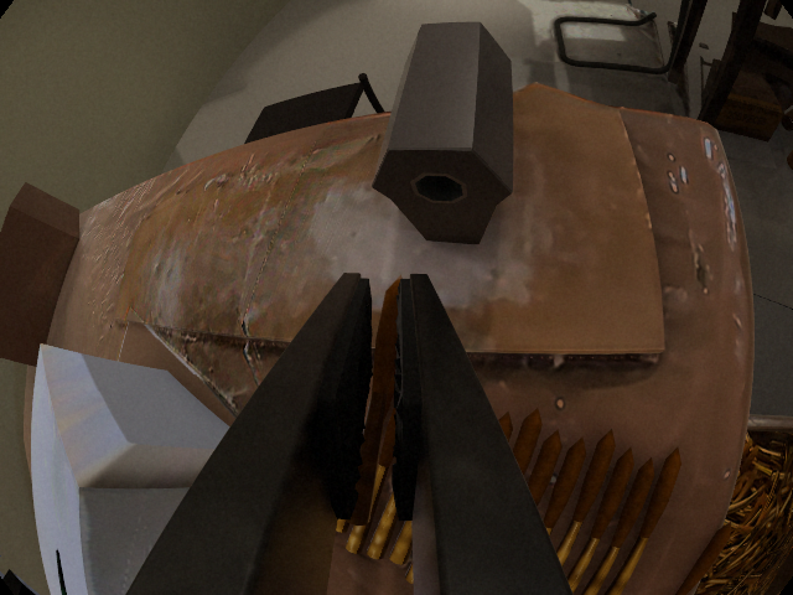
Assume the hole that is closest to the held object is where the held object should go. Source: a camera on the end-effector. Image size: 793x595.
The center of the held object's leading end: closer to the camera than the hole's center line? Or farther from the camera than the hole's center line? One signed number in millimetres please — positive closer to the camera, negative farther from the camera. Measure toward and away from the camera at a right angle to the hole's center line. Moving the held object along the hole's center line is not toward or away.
-8.3

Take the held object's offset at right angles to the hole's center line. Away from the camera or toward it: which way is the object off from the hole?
away

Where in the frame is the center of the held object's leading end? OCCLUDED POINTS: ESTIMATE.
x=400, y=274

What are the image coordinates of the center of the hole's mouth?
x=439, y=189

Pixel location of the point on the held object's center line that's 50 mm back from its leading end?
x=366, y=465

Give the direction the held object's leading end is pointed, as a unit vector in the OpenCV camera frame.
[0.17, -0.97, 0.14]

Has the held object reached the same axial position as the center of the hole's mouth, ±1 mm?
no

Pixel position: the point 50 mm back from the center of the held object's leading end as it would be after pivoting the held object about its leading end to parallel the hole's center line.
x=364, y=470

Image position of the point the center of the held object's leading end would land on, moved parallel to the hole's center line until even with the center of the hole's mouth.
x=414, y=200
